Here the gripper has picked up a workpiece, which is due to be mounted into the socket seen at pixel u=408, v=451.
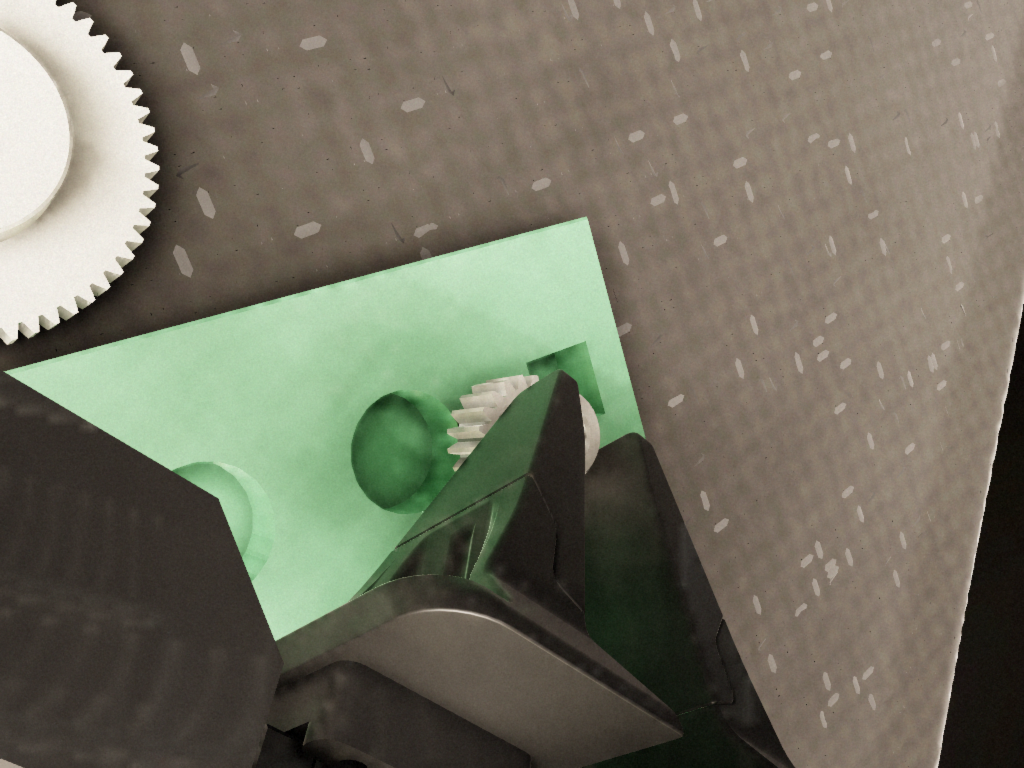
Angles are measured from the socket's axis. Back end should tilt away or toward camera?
toward
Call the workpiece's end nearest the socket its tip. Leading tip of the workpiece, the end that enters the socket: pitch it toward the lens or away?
Away
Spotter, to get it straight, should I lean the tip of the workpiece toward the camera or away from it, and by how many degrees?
Away from the camera, 3°
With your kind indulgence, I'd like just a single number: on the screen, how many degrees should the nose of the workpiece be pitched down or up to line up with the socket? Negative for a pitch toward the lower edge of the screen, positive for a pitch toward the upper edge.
+3°
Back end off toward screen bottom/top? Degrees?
Toward screen top, 3°
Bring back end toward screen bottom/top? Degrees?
Toward screen bottom, 3°
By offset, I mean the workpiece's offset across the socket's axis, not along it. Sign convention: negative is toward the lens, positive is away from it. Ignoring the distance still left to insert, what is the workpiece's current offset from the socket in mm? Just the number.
14.0
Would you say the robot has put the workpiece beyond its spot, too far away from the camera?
Yes
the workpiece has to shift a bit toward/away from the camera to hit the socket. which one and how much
toward, 14.0 mm
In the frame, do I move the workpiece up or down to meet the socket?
down
